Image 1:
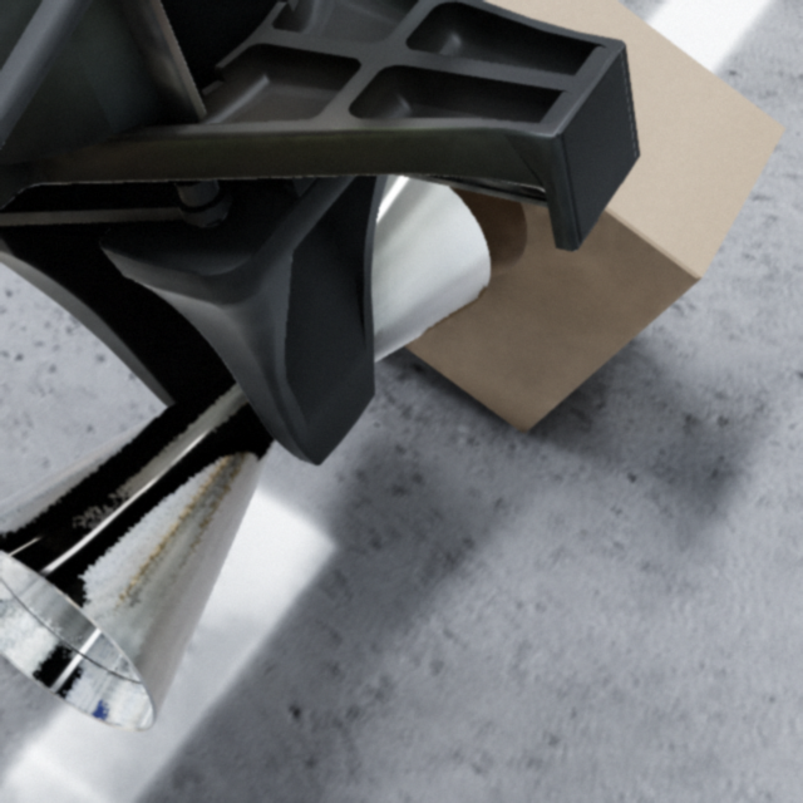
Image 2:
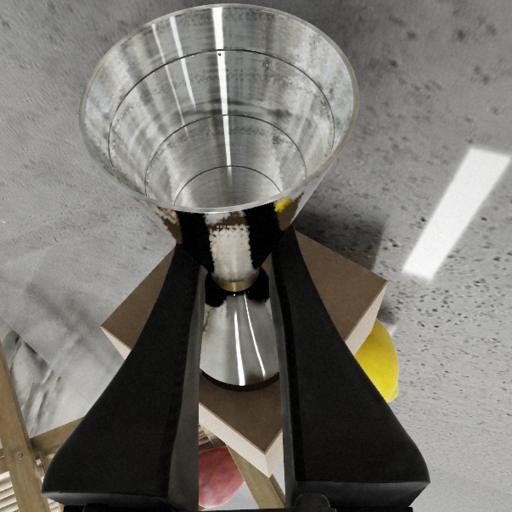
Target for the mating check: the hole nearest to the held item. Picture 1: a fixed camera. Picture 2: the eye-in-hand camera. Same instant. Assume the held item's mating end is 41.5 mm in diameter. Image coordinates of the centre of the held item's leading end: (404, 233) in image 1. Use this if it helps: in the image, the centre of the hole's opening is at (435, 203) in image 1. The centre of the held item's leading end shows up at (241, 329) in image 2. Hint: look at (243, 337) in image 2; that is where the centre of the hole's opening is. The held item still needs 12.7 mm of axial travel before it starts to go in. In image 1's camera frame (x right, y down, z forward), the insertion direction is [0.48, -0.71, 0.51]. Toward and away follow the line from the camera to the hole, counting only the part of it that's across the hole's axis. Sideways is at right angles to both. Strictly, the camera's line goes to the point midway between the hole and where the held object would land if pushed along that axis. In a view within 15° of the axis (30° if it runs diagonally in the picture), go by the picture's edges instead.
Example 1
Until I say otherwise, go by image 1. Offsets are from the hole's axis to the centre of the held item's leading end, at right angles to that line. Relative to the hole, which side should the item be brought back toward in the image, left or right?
Right

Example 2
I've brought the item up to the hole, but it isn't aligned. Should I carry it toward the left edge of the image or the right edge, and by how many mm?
The right edge, 1 mm

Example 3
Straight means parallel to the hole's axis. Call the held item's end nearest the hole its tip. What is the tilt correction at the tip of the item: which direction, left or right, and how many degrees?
Left, 4°

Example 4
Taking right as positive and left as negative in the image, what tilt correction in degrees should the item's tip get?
-4°

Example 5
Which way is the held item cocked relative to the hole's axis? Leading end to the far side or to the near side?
Far side

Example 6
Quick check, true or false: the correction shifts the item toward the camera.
False

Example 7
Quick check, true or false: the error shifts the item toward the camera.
True
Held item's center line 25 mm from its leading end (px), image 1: (338, 307)
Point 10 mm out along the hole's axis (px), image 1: (413, 233)
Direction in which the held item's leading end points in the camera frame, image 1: [0.53, -0.65, 0.54]
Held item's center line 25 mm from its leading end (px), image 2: (238, 302)
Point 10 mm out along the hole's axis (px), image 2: (241, 326)
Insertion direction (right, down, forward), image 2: [0.12, 0.51, 0.85]
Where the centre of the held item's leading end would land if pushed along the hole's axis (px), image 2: (244, 342)
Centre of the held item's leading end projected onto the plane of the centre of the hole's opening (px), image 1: (433, 195)
